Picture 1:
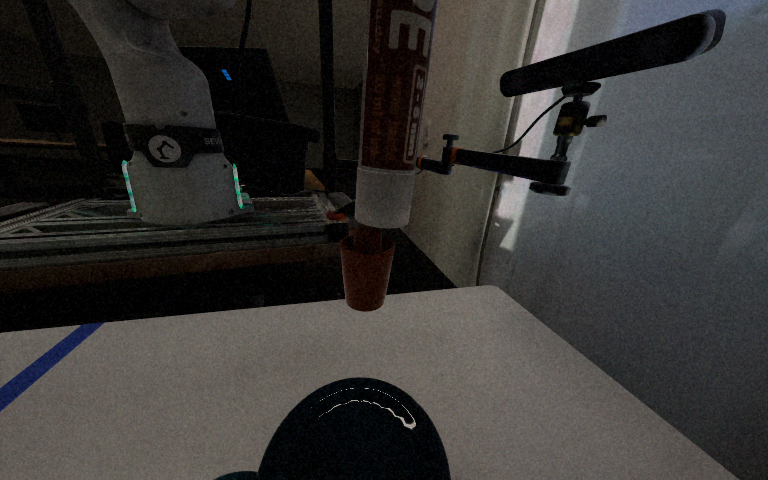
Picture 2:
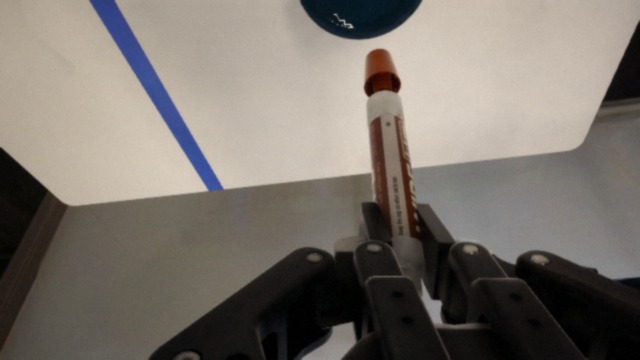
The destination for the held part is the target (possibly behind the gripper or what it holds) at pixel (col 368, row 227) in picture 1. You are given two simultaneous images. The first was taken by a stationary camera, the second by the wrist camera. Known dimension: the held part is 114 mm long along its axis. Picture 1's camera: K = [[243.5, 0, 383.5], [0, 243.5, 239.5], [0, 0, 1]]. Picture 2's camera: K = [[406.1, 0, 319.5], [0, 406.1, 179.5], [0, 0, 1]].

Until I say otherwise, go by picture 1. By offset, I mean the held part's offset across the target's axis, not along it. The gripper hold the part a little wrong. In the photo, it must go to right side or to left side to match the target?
Left side
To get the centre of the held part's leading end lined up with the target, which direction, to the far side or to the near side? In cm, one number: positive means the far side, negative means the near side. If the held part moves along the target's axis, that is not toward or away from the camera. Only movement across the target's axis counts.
-0.07
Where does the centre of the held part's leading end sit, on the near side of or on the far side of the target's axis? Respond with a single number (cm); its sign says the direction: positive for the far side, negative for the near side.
0.07
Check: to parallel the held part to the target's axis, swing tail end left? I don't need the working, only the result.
yes
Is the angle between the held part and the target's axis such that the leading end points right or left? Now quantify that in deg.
2° left
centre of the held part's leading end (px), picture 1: x=381, y=219
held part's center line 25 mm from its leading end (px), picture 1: x=389, y=138
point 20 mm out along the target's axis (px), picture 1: x=371, y=164
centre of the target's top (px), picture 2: x=383, y=93
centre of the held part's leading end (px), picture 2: x=383, y=104
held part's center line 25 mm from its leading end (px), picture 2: x=387, y=140
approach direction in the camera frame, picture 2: [0.00, -0.77, 0.64]
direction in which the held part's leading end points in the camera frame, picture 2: [0.02, -0.79, 0.61]
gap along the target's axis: 0.27 cm
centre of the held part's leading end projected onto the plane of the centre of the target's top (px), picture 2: x=383, y=100
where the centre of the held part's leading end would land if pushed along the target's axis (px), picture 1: x=381, y=227
